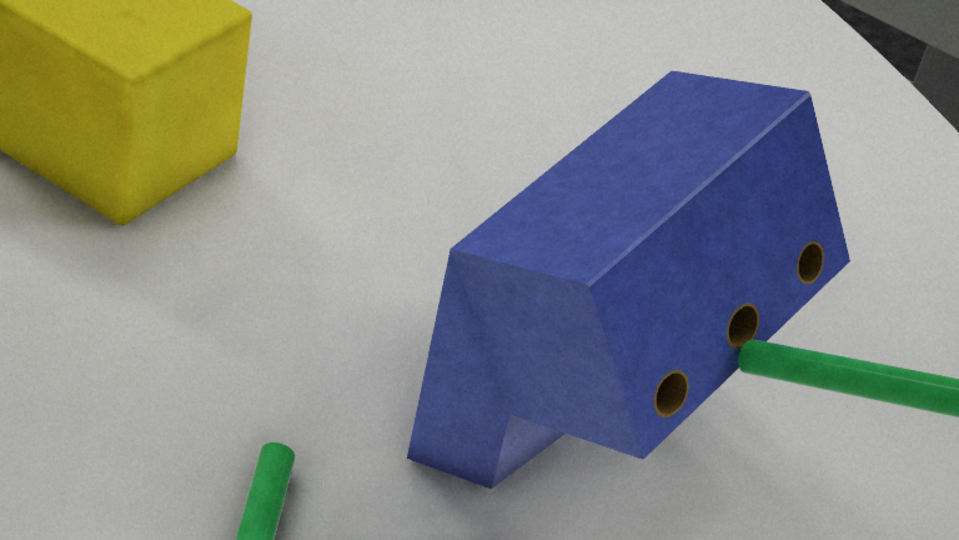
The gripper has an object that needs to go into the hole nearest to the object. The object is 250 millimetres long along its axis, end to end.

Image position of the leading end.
[750, 356]
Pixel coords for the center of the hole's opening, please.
[743, 326]
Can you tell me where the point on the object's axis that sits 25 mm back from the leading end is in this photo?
[838, 375]
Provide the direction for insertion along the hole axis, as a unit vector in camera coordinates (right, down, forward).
[-0.69, -0.18, 0.70]
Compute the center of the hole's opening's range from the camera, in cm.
46.1 cm
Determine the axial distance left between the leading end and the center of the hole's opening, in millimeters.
2.5 mm
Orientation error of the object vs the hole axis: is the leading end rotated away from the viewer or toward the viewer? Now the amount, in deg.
away, 0.6 degrees
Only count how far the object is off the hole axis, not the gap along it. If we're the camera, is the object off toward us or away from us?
away from us
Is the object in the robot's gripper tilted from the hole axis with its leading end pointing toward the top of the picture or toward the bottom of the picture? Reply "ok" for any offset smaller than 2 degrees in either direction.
down
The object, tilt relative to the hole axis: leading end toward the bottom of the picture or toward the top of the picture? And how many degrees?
down, 2.8 degrees
